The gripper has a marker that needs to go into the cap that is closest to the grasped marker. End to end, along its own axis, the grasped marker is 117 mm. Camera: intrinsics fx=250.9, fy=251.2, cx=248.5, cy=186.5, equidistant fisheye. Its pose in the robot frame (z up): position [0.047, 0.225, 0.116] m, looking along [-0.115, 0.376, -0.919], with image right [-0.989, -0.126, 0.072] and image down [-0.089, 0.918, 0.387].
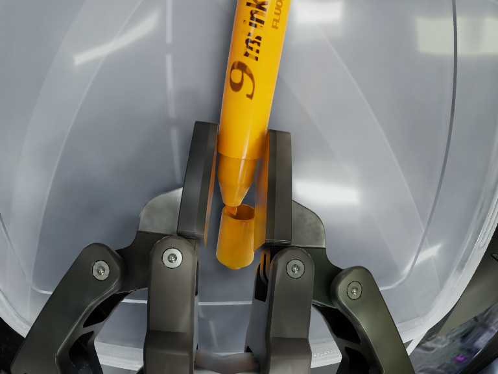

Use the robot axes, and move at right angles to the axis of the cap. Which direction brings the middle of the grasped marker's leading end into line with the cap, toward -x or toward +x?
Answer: -x

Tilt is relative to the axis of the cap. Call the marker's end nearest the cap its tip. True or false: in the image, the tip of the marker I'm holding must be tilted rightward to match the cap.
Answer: True

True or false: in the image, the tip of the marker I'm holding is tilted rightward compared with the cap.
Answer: False

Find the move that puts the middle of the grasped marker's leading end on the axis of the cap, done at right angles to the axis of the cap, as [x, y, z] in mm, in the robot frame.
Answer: [-4.2, -0.2, -6.0]

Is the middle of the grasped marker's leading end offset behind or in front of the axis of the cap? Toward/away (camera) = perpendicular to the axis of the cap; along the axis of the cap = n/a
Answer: in front

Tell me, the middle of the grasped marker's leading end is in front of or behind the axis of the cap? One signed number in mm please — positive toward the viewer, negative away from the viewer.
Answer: +6.3

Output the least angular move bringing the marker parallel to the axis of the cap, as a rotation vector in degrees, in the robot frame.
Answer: [0, 0, 2]

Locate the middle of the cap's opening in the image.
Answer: (240, 211)

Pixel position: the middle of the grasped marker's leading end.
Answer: (231, 213)

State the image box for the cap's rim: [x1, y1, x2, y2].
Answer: [225, 204, 256, 220]

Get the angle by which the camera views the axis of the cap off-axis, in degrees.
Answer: 60

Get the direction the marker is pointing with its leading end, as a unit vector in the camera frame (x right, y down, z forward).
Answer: [-0.16, 0.90, 0.40]

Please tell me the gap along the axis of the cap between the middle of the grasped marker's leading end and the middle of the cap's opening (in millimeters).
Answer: 2.2

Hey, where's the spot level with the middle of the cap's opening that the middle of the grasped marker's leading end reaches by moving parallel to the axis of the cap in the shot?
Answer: (231, 218)
